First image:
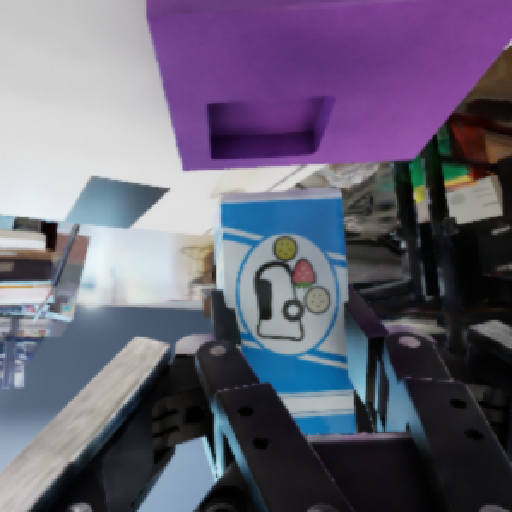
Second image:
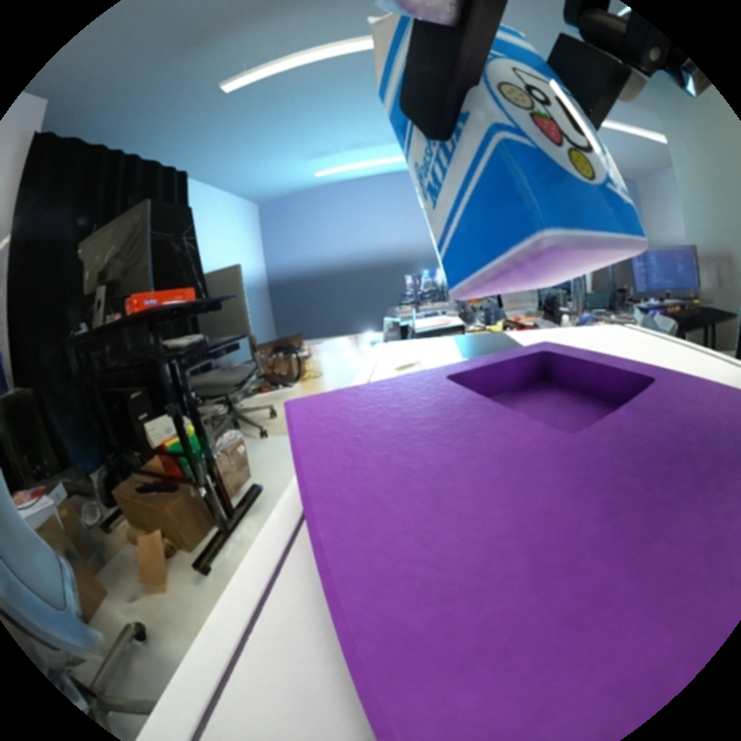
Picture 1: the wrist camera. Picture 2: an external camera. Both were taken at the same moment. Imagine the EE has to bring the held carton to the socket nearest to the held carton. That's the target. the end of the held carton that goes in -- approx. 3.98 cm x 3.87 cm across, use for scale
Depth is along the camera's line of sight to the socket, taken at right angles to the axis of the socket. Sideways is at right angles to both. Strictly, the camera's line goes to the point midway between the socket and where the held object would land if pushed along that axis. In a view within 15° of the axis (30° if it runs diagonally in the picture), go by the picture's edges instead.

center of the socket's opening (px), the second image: (553, 378)
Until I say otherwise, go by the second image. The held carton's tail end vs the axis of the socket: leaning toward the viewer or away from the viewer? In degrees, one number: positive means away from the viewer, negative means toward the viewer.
8.3
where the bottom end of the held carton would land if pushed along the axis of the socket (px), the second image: (553, 377)
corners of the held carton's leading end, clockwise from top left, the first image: (220, 193), (342, 186), (309, 199), (212, 205)
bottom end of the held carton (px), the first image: (270, 197)
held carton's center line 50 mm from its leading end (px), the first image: (278, 340)
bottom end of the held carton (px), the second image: (551, 274)
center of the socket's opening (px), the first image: (266, 131)
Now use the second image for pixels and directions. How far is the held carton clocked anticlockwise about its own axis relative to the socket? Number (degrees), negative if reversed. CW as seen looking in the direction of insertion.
-5.5
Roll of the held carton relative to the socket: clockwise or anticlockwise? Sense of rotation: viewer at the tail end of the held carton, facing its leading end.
clockwise
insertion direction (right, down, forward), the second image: [0.13, 0.96, 0.26]
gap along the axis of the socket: 25 mm
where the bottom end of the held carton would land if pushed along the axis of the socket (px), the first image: (266, 132)
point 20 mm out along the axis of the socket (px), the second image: (553, 296)
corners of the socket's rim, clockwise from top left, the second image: (440, 376), (543, 349), (659, 379), (571, 437)
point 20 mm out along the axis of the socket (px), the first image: (269, 183)
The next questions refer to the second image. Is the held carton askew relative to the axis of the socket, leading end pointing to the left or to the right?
right
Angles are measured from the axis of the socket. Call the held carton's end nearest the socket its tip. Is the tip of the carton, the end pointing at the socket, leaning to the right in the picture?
Yes
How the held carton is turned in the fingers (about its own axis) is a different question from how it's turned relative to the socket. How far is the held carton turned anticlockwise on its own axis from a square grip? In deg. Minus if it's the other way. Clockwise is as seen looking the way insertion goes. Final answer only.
-1.4
